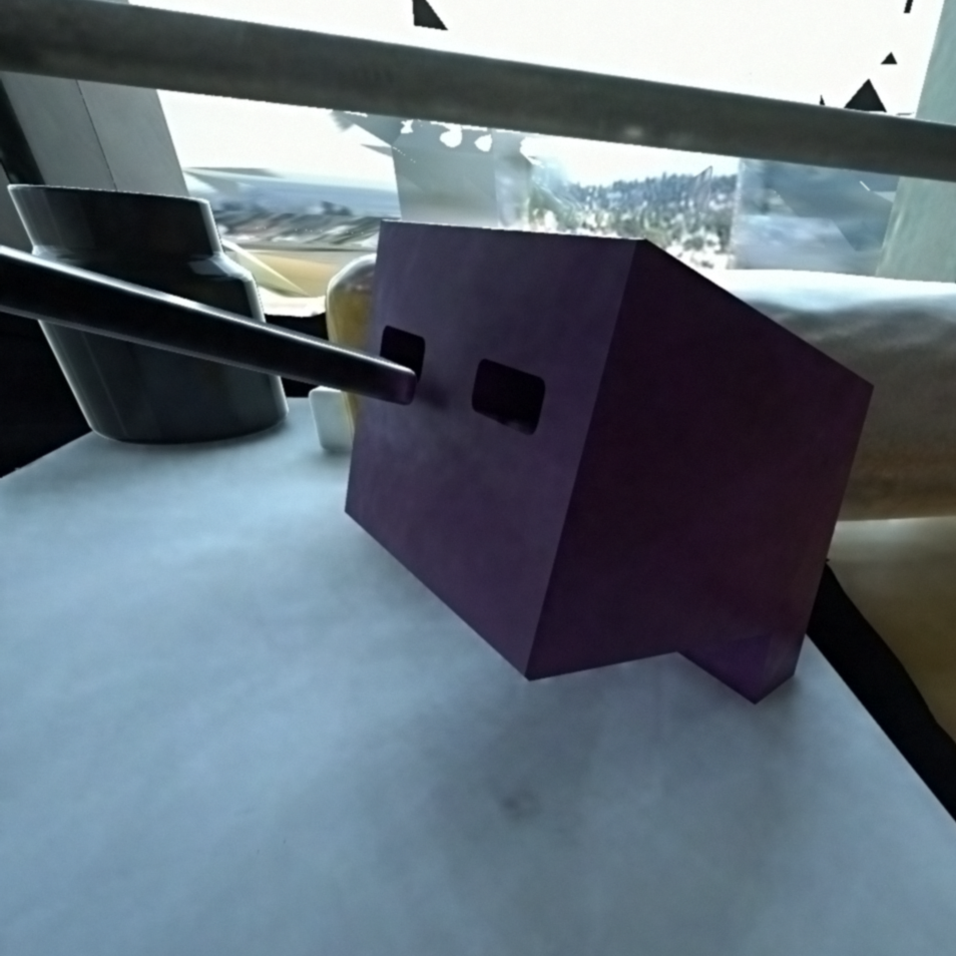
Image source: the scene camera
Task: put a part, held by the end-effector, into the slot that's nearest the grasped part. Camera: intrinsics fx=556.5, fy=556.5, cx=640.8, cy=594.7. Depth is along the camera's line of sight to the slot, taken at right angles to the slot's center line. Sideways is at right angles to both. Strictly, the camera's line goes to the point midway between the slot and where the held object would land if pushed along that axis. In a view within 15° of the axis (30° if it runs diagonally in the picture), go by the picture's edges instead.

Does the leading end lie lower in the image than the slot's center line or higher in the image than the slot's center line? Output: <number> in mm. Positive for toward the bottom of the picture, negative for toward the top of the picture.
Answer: 3.2
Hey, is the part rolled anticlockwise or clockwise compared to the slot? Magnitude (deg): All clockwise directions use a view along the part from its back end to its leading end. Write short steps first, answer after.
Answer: Across its leading end, its midline runs from (395, 398) to (400, 364)
Matched to the slot, that would run from (395, 398) to (400, 364)
So it's rolled about 0°
So: 0 degrees
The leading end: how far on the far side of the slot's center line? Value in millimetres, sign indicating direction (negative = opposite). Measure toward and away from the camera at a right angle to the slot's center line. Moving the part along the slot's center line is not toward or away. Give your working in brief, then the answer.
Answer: Leading end at (397, 381), slot at (400, 353)
Gap along the axis ≈ 2.9 mm
Pushed straight in, it lands at (422, 387)
Its miss has a component of 25.8 px nearer to the camera
Scale that way ≈ 3.86 px/mm
Offset = 25.8 / 3.86 = 6.7 mm
So: -6.7
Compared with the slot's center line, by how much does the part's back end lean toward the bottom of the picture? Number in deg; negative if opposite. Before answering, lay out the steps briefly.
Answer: Leading end at (397, 381)
20 mm back along its center line: (170, 321)
If it were straight, that would be at (170, 327)
The difference has a component of 6.2 px toward the top of the picture
At about 12.23 px/mm, that's 6.2 / 12.23 = 0.5 mm
Its back end leans asin(0.5 / 20) = 1° that way, so its leading end points toward the bottom of the picture
So: -1
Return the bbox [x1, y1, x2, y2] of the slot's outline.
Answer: [378, 323, 426, 385]
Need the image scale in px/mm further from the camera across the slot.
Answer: 3.6
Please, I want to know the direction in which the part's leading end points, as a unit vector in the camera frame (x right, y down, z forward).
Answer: [0.66, -0.03, 0.75]
